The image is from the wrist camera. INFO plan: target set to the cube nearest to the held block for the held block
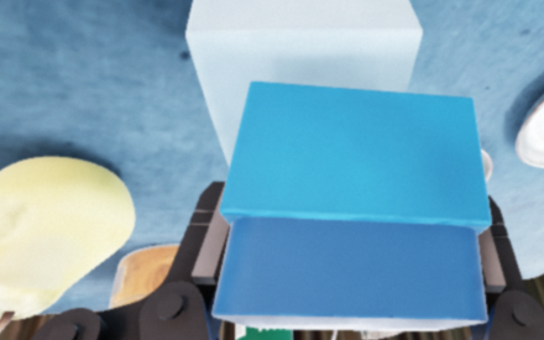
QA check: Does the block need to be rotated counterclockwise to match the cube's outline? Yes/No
No

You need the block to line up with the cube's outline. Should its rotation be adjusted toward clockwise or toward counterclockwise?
It should be adjusted toward clockwise.

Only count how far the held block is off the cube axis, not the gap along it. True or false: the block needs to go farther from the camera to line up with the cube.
False

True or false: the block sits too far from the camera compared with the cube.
True

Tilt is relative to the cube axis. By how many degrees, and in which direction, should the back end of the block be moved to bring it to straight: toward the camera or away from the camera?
7°, toward the camera

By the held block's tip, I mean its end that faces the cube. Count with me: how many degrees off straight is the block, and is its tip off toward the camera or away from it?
7 degrees, toward the camera.

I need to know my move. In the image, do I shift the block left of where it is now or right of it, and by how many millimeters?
Left of it, 14 mm

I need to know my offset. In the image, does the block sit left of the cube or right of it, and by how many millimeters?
Right of it, 14 mm

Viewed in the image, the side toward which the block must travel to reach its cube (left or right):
Left

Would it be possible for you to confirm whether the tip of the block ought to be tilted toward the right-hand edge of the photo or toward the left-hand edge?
It ought to be tilted toward the left-hand edge.

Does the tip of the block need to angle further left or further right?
Further left

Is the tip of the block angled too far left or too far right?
Too far right
